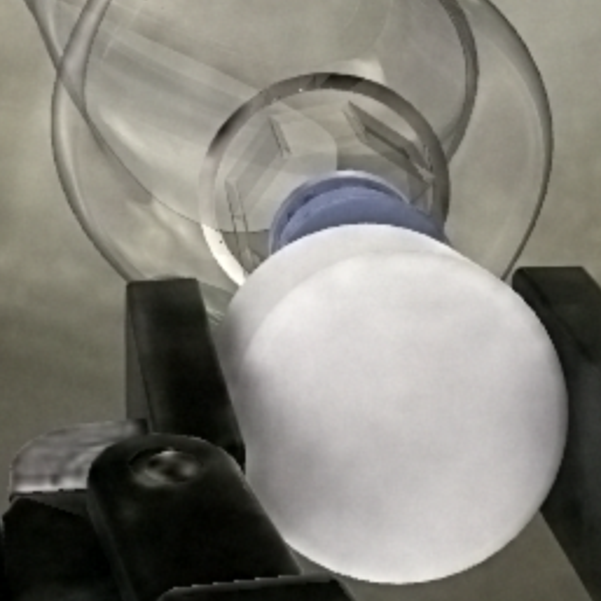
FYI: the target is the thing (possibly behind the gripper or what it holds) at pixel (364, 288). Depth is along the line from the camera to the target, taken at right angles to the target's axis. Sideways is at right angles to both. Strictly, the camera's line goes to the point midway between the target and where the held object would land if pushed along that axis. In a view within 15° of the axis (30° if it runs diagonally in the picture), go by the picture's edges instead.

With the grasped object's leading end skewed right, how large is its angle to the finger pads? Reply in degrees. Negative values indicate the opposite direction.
0
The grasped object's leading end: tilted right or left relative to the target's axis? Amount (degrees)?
7° left
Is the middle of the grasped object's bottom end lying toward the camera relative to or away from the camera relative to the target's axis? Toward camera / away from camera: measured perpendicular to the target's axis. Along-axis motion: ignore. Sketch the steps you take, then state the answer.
Leading end at x=363, y=378, target at x=364, y=288
Gap along the axis ≈ 10.4 mm
Pushed straight on, it lands at x=349, y=339
Its miss has a component of 42.7 px away from the camera
Scale that way ≈ 8.66 px/mm
Offset = 42.7 / 8.66 = 4.9 mm
So: Away
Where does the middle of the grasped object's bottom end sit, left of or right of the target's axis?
Left
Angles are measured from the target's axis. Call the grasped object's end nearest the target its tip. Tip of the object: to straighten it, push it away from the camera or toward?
Toward
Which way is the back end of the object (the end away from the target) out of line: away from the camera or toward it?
Toward it
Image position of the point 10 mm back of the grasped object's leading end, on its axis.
x=385, y=401
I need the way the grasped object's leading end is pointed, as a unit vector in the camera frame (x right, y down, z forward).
[-0.03, -0.07, 1.00]
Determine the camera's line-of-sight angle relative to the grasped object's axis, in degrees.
17
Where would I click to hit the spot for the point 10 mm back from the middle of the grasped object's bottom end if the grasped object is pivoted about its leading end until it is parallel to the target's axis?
x=379, y=420
